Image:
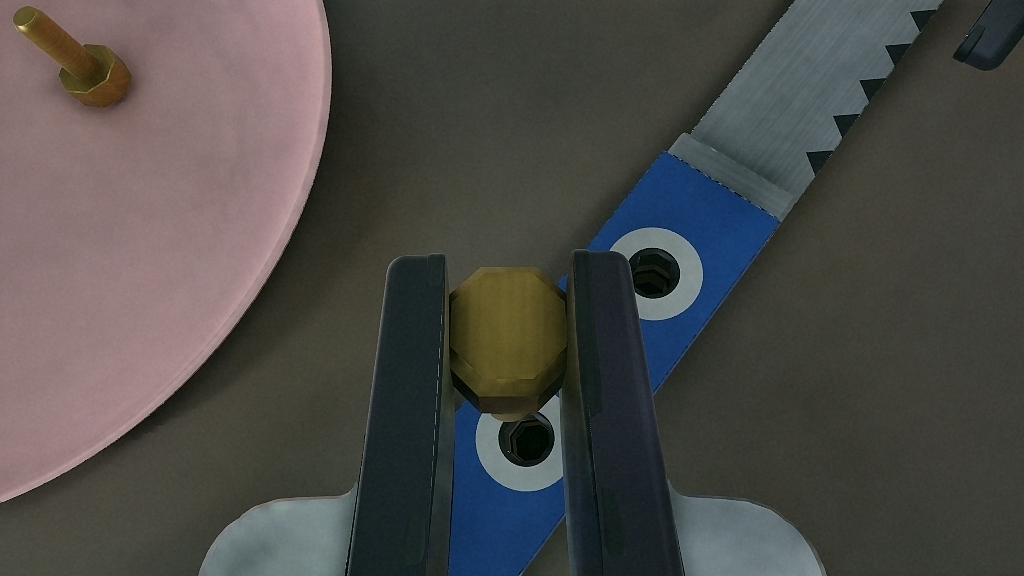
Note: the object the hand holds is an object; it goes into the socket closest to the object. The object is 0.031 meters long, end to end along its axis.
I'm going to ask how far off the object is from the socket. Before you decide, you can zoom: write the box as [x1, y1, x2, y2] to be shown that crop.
[390, 300, 600, 510]
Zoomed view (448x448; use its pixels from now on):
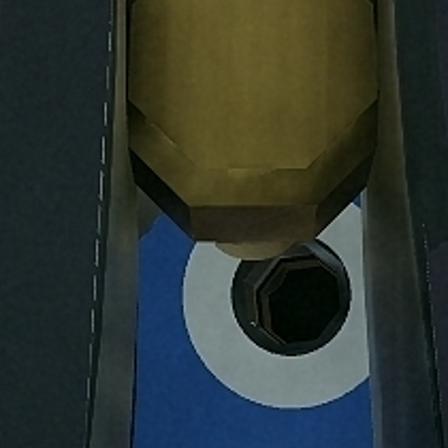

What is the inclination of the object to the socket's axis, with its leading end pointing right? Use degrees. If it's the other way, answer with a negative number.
-7

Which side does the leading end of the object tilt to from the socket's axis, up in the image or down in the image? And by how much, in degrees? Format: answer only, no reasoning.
Down, 8 degrees

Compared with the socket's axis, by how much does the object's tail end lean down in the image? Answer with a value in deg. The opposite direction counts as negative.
-8

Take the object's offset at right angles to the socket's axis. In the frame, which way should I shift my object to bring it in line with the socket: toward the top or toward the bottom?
bottom

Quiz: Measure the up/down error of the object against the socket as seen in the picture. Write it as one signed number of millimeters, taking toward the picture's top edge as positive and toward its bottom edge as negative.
+3.0 mm
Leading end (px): [253, 212]
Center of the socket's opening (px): [290, 293]
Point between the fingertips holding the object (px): [250, 13]
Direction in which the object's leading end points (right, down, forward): [0.00, 0.43, 0.90]
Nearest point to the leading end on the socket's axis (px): [241, 254]
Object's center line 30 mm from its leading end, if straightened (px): [181, 137]
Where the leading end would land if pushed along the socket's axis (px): [299, 261]
